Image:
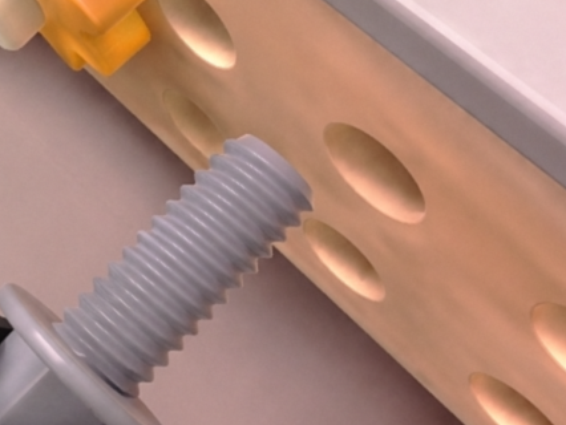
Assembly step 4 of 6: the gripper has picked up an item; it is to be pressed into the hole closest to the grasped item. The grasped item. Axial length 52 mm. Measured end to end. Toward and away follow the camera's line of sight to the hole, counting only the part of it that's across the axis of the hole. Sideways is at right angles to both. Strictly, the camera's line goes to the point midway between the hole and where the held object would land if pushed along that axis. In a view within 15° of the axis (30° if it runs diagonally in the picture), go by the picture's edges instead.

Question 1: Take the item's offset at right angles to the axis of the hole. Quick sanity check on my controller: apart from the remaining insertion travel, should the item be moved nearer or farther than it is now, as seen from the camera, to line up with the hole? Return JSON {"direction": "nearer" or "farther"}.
{"direction": "nearer"}

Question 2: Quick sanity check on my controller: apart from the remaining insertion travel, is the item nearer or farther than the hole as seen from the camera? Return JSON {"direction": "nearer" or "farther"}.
{"direction": "farther"}

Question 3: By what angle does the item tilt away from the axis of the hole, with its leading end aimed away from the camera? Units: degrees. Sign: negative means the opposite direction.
-11.0

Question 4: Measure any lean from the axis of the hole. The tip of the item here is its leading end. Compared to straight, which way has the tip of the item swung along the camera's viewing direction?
Toward the camera

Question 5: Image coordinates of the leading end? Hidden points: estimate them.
[281, 166]

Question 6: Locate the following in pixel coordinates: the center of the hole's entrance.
[372, 172]

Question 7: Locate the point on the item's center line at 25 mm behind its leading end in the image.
[159, 293]

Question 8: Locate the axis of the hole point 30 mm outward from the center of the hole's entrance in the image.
[213, 316]

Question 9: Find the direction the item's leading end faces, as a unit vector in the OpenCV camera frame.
[0.70, -0.72, 0.04]

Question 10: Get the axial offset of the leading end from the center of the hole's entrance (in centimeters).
0.7 cm

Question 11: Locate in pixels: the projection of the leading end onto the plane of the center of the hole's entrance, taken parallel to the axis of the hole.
[315, 136]
